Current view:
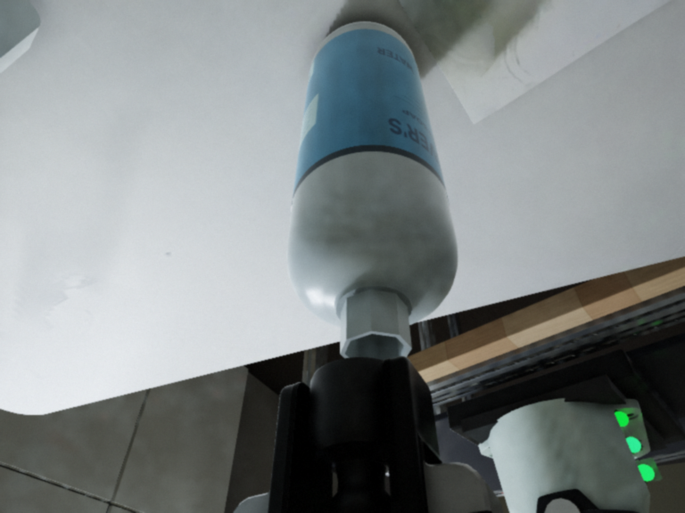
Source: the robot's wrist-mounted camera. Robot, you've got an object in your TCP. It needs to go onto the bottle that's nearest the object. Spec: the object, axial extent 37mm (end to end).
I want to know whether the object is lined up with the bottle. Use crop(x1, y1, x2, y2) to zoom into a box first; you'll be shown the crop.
crop(200, 193, 520, 513)
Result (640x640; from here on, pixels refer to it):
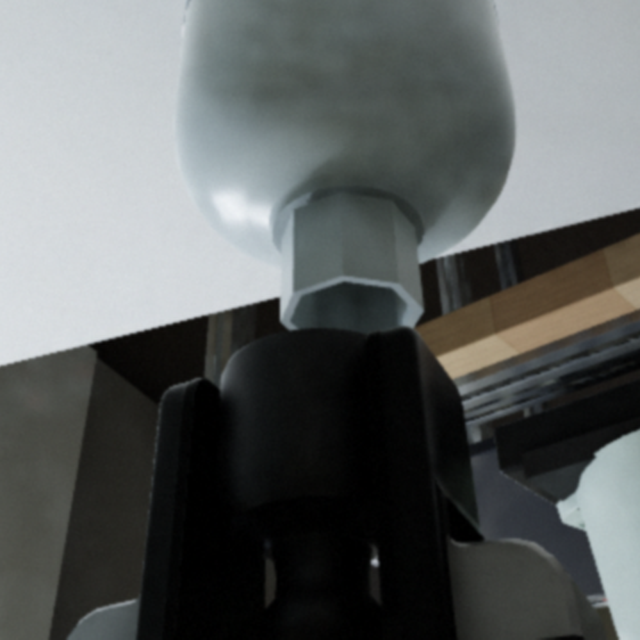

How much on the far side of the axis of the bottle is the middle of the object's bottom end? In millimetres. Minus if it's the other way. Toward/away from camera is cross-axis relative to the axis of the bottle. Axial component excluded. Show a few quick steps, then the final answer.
Leading end at (316, 374), bottle at (351, 316)
Gap along the axis ≈ 12.2 mm
Pushed straight on, it lands at (315, 302)
Its miss has a component of 14.7 px toward the camera
Scale that way ≈ 3.5 px/mm
Offset = 14.7 / 3.5 = 4.2 mm
So: -4.2

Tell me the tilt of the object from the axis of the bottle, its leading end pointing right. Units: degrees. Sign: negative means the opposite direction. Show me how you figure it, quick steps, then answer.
Leading end at (316, 374)
30 mm back along its center line: (323, 597)
If it were straight, that would be at (320, 597)
The difference has a component of 3.3 px right
At about 8.17 px/mm, that's 3.3 / 8.17 = 0.4 mm
Its rear end leans asin(0.4 / 30) = 1° that way, so its leading end points left
So: -1

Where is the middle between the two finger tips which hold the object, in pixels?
(312, 385)

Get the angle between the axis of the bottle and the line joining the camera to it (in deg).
58

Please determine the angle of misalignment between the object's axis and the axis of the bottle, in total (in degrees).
1
